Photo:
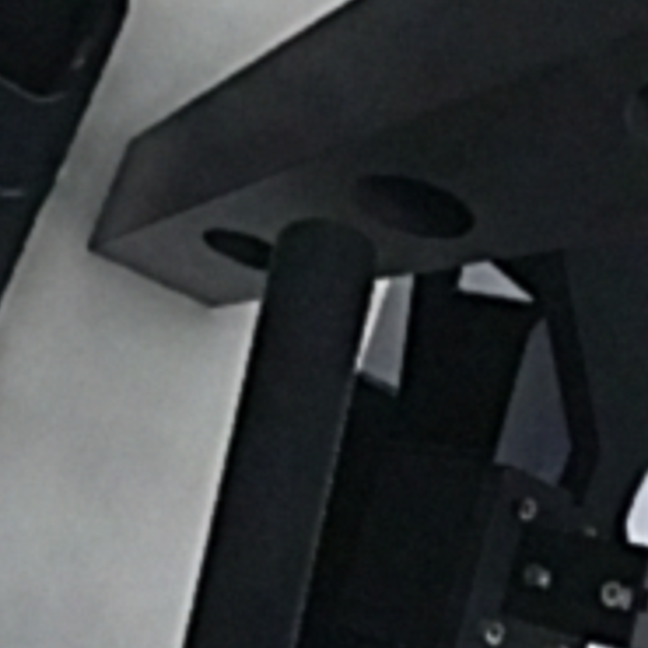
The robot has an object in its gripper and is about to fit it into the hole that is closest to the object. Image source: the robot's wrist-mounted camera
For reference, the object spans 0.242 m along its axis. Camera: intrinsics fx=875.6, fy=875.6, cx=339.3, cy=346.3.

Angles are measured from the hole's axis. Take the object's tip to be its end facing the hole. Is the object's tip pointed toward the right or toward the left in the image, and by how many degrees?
Toward the left, 5°
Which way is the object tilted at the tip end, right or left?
Left
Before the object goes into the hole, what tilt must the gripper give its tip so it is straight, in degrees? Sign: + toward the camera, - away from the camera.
+14°
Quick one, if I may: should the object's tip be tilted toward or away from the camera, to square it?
Toward
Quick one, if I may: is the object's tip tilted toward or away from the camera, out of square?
Away
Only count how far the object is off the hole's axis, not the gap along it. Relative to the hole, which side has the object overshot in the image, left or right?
Left
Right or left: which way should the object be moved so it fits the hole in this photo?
right
